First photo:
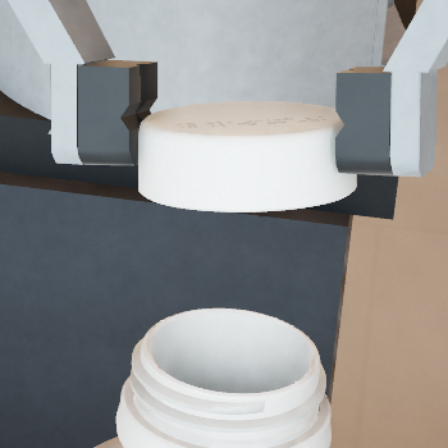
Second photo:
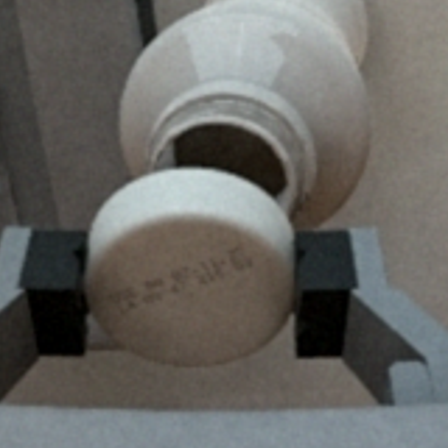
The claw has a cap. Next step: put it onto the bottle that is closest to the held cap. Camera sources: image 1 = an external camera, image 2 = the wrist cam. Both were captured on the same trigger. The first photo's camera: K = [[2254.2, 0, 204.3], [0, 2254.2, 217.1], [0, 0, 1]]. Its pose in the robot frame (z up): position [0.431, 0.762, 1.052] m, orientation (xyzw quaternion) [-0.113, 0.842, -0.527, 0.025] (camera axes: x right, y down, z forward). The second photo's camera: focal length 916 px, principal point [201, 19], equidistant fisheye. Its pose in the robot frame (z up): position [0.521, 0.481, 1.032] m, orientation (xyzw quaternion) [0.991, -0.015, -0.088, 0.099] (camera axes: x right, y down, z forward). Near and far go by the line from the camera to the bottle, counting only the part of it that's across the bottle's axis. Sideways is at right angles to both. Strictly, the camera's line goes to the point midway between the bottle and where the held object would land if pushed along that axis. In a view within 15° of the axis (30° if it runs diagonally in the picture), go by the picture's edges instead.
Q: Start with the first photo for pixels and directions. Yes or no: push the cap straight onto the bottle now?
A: No. Tilt the cap's back end 6 degrees to the right and 13 degrees toward the viewer, pivoting on its leading end. Then slide it straight on.
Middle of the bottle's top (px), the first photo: [231, 349]
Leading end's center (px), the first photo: [247, 189]
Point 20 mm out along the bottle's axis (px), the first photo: [240, 253]
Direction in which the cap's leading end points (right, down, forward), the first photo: [0.02, 0.98, 0.22]
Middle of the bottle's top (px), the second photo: [220, 188]
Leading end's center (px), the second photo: [192, 252]
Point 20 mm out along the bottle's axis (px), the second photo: [205, 225]
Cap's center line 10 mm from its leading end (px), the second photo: [190, 286]
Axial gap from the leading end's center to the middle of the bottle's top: 33 mm
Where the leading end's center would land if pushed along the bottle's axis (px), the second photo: [219, 187]
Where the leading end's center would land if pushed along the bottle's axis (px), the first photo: [232, 350]
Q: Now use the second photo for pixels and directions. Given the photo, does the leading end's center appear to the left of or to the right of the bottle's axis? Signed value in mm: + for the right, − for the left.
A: 0
